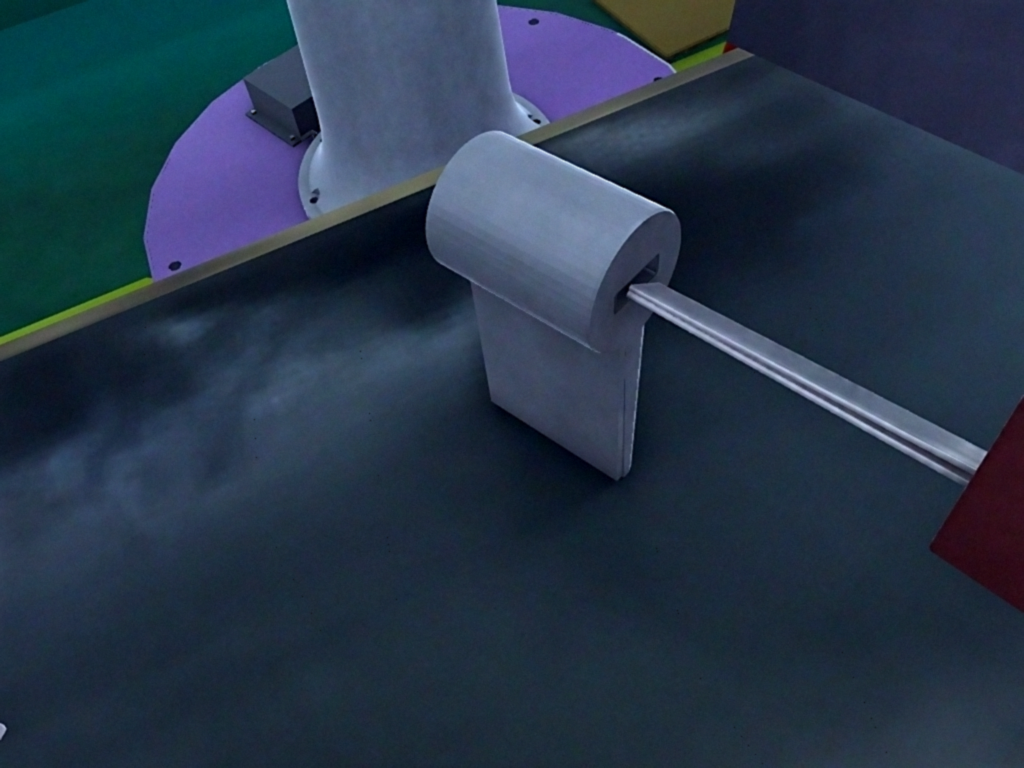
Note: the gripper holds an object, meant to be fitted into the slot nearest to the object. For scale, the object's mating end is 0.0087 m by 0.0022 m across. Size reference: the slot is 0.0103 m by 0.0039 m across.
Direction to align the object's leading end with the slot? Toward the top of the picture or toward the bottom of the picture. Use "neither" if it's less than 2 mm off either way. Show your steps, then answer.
Leading end at [643, 289], slot at [636, 283]
Gap along the axis ≈ 1.5 mm
Pushed straight in, it lands at [634, 285]
Its miss has a component of 2.0 px toward the bottom of the picture
Scale that way ≈ 6.69 px/mm
Offset = 2.0 / 6.69 = 0.3 mm
Final answer: neither

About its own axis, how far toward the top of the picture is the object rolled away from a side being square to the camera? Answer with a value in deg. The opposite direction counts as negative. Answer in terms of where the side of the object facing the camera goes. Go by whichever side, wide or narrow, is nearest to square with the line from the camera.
-17

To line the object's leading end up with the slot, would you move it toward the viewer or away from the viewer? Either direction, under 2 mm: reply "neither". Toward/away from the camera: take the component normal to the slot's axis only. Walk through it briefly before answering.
Leading end at [643, 289], slot at [636, 283]
Gap along the axis ≈ 1.5 mm
Pushed straight in, it lands at [634, 285]
Its miss has a component of 1.3 px toward the viewer
Scale that way ≈ 2.59 px/mm
Offset = 1.3 / 2.59 = 0.5 mm
Final answer: neither

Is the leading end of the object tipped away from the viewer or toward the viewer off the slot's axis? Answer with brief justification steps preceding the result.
Leading end at [643, 289]
30 mm back along its center line: [818, 384]
If it were straight, that would be at [824, 383]
The difference has a component of 3.8 px toward the viewer
At about 1.46 px/mm, that's 3.8 / 1.46 = 2.6 mm
Its tail end leans asin(2.6 / 30) = 5° that way, so its leading end points away from the viewer
Final answer: Away

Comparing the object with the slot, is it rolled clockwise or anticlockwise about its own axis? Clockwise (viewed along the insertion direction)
Clockwise

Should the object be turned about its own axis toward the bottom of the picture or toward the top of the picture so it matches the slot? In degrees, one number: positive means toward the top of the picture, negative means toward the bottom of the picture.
-34

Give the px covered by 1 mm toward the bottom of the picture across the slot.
6.7
